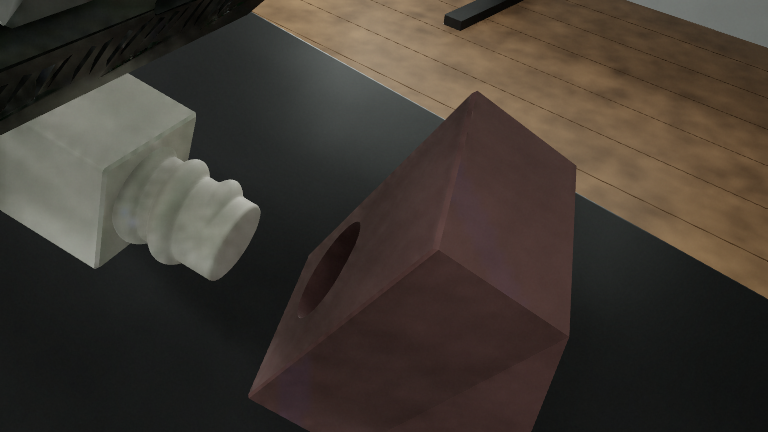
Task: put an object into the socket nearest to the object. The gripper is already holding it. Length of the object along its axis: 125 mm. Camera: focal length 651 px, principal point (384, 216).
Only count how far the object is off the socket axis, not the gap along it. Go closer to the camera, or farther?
Closer.
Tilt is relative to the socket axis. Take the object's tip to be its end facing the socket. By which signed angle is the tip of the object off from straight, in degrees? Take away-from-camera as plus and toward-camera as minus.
-21°
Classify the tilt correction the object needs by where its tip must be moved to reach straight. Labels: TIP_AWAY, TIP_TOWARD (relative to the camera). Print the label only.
TIP_AWAY
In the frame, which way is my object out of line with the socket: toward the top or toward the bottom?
bottom
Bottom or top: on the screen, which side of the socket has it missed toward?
bottom
